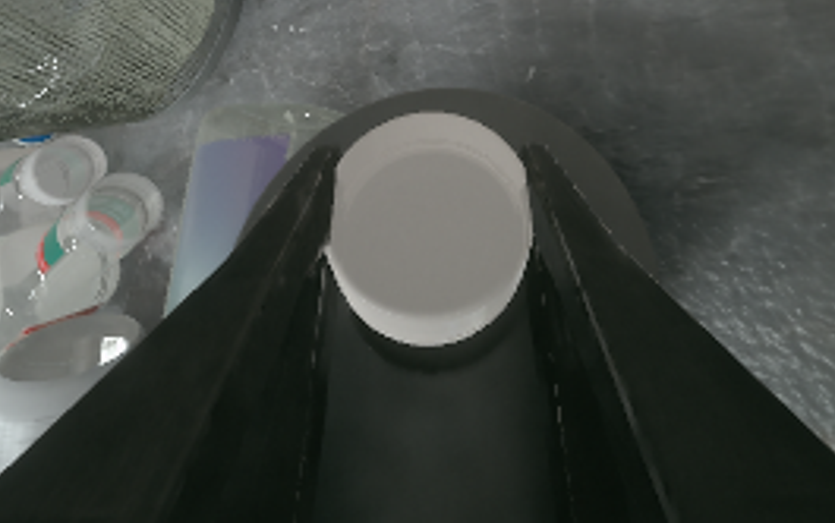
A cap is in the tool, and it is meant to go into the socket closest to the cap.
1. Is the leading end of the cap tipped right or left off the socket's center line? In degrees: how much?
left, 4 degrees
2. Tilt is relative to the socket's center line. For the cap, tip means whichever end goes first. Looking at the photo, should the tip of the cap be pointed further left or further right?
It should be pointed further right.
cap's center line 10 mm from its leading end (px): (429, 213)
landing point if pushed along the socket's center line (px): (439, 261)
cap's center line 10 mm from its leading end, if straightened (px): (425, 213)
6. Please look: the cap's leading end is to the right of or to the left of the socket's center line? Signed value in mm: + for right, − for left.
0.7
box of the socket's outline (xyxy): [342, 173, 529, 373]
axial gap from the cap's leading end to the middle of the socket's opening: 17.5 mm
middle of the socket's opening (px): (435, 260)
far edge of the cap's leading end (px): (407, 150)
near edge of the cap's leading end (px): (461, 339)
